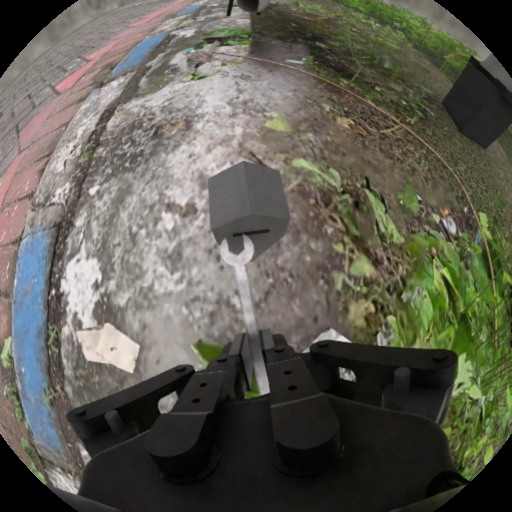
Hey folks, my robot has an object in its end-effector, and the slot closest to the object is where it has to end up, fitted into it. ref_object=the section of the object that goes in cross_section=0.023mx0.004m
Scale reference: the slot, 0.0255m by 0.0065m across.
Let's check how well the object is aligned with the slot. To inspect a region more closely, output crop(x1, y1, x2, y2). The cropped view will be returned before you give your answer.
crop(160, 160, 340, 340)
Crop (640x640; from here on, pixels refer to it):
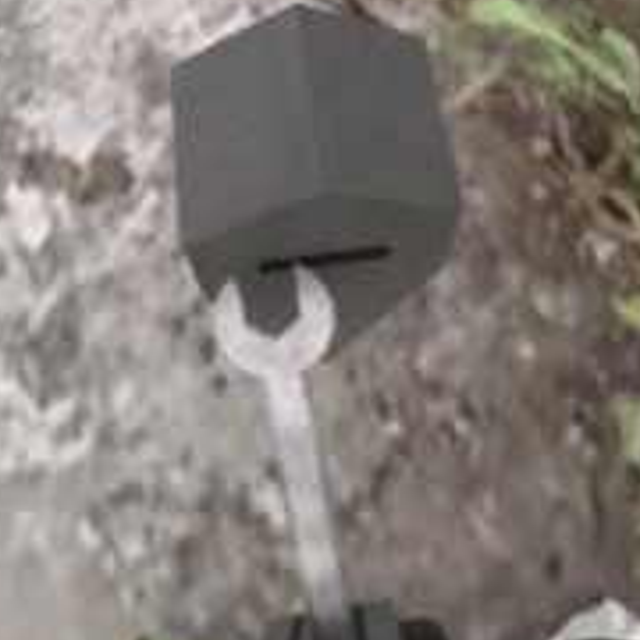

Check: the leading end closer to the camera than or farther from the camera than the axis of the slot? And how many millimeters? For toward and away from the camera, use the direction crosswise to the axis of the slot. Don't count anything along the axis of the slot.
closer, 2.0 mm

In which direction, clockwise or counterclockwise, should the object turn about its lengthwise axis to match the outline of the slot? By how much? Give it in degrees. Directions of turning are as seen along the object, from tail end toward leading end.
clockwise, 3°

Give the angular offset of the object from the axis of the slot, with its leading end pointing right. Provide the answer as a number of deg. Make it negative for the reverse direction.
-3

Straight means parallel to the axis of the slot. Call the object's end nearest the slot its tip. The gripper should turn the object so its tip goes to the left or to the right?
So the tip goes to the right.

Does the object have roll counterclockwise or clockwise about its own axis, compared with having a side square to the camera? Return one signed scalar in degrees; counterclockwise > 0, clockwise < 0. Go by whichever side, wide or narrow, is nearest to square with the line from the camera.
4

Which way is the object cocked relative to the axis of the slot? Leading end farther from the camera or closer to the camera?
closer

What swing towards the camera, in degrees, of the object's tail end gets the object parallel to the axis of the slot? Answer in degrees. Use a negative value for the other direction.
4

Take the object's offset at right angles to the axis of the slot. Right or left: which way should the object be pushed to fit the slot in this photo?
It should be pushed to the right.

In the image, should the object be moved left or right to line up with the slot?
Right
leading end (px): [264, 268]
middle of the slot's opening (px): [324, 259]
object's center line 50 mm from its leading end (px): [314, 533]
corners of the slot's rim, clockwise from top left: [256, 261], [390, 245], [388, 257], [259, 274]
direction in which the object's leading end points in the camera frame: [-0.20, -0.96, 0.20]
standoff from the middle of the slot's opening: 1.1 mm
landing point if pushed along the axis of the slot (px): [263, 263]
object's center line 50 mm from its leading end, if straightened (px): [297, 536]
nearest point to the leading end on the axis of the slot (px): [324, 264]
